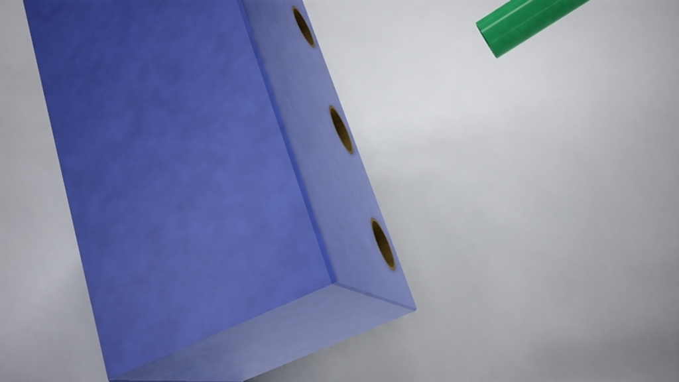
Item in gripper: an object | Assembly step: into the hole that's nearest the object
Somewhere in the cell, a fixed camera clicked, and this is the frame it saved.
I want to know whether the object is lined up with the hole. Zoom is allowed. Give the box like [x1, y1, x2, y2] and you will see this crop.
[270, 0, 570, 300]
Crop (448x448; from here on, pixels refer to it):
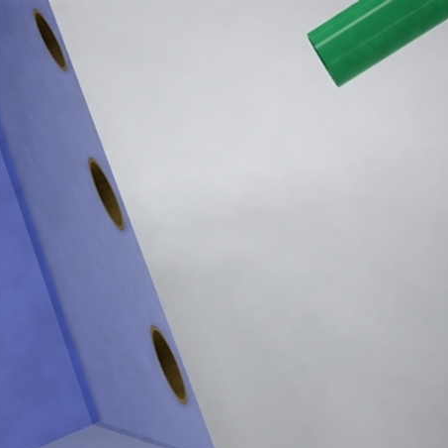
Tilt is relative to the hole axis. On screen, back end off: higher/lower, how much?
Higher, 6°
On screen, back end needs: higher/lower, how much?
Lower, 6°
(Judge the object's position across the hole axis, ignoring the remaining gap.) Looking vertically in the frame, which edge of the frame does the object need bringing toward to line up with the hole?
The bottom edge
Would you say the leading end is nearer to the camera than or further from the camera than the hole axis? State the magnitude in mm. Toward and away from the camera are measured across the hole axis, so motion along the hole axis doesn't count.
nearer, 1.7 mm
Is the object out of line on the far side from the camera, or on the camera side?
On the camera side, 1.7 mm.
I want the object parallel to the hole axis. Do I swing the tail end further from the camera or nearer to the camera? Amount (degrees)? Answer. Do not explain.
nearer, 2°
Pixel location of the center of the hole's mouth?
(106, 193)
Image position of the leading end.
(322, 61)
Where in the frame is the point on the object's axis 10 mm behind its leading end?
(388, 20)
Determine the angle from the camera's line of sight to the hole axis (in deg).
78°
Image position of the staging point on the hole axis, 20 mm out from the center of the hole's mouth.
(232, 133)
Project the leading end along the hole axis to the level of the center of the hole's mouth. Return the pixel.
(93, 172)
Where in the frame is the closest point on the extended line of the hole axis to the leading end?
(333, 84)
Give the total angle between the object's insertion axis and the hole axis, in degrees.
6°
